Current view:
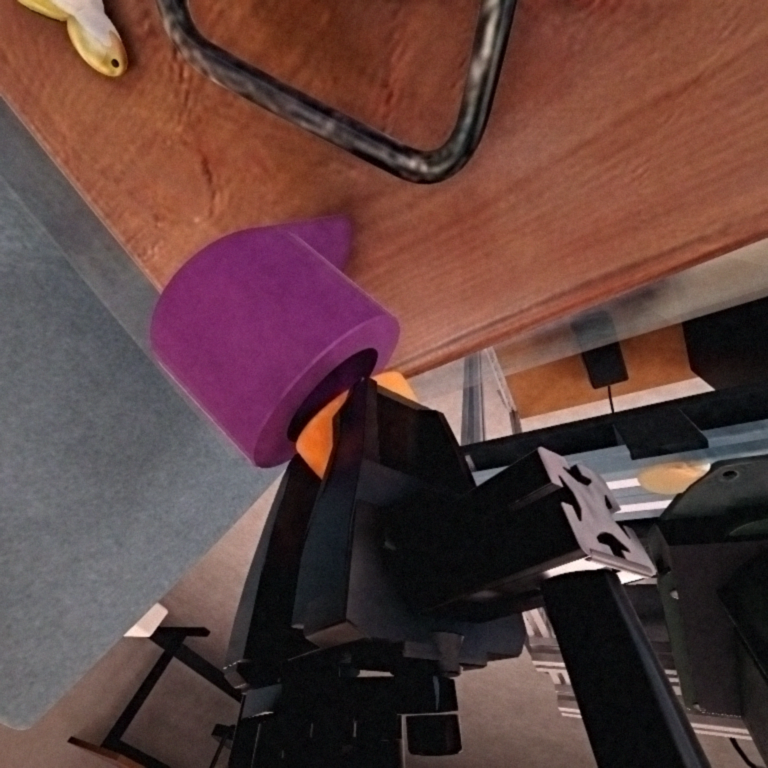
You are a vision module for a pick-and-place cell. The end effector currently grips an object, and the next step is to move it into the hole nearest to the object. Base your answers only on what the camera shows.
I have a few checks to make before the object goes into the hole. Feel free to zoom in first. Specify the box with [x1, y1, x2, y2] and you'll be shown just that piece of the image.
[210, 280, 390, 460]
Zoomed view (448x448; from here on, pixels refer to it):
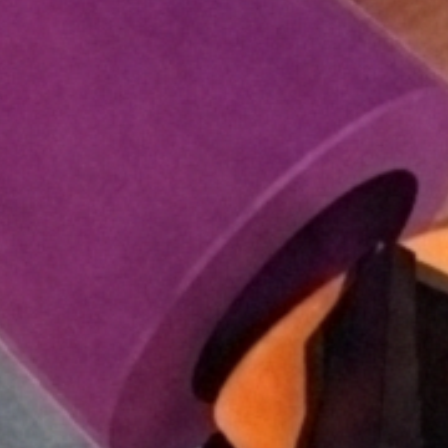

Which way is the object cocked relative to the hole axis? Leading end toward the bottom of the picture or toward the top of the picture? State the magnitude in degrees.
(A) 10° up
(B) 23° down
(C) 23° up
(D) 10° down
A

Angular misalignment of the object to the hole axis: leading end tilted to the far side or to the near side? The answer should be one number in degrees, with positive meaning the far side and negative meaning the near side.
5

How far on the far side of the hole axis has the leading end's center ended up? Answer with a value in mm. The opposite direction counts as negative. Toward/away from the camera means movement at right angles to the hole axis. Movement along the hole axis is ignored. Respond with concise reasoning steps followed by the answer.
Leading end at x=346, y=321, hole at x=313, y=288
Gap along the axis ≈ 6.5 mm
Pushed straight in, it lands at x=308, y=285
Its miss has a component of 5.9 px to the near side
Scale that way ≈ 2.35 px/mm
Offset = 5.9 / 2.35 = 2.5 mm
Answer: -2.5
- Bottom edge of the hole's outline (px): x=204, y=402
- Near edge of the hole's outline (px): x=274, y=252
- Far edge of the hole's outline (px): x=340, y=313
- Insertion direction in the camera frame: [-0.73, -0.65, 0.20]
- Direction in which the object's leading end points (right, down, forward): [-0.59, -0.75, 0.30]
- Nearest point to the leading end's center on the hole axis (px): x=350, y=323
